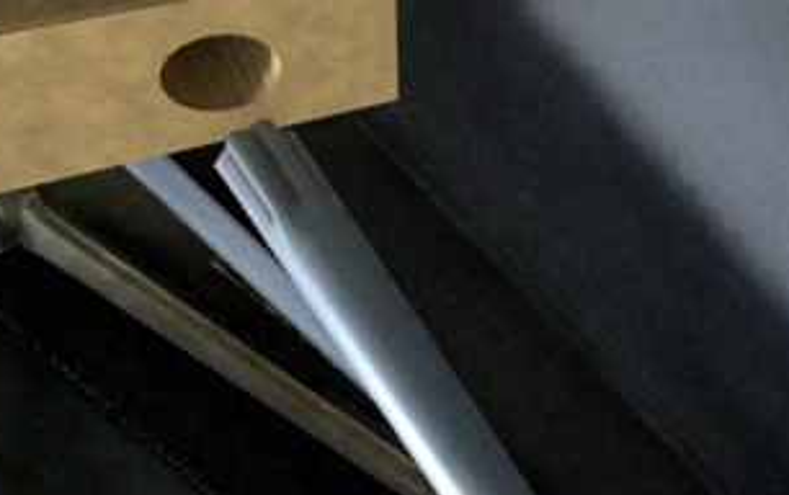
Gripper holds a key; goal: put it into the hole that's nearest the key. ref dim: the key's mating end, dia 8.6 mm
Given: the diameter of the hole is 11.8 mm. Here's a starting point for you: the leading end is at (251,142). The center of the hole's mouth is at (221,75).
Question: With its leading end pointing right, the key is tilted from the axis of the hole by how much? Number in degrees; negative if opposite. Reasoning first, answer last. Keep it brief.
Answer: Leading end at (251,142)
30 mm back along its center line: (424,401)
If it were straight, that would be at (382,419)
The difference has a component of 45.4 px right
At about 9.69 px/mm, that's 45.4 / 9.69 = 4.7 mm
Its back end leans asin(4.7 / 30) = 9° that way, so its leading end points left
=> -9
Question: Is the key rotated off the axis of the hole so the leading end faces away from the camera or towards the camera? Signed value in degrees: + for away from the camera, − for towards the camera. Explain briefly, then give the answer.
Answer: If it were straight, the key would be seen about 61° from end-on
It's seen about 62° from end-on
Its back end leans 62 - 61 = 1° away from the camera, so its leading end points towards the camera
=> -1
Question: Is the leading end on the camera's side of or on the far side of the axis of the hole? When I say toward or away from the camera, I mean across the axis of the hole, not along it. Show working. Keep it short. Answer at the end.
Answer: Leading end at (251,142), hole at (221,75)
Gap along the axis ≈ 8.2 mm
Pushed straight in, it lands at (214,63)
Its miss has a component of 12.9 px towards the camera
Scale that way ≈ 6.81 px/mm
Offset = 12.9 / 6.81 = 1.9 mm
=> camera's side
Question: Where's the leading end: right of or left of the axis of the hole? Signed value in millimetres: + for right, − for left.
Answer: -0.2
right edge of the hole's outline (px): (279,59)
